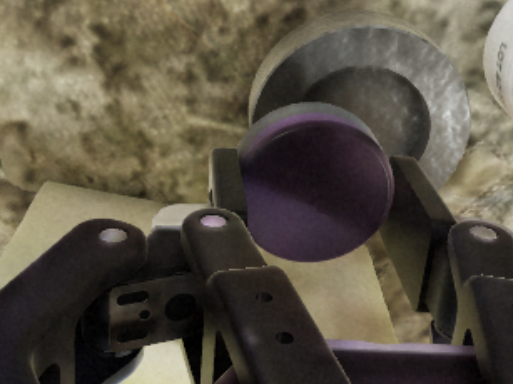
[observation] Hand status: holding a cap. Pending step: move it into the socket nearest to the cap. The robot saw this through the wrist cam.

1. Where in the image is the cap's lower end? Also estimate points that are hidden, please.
(305, 171)
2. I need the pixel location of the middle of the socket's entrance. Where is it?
(359, 131)
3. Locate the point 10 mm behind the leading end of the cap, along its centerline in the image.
(312, 190)
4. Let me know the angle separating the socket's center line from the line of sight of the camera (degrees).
27°
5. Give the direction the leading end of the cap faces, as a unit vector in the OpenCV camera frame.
[-0.03, -0.38, 0.93]
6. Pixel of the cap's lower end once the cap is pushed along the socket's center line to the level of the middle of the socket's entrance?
(298, 131)
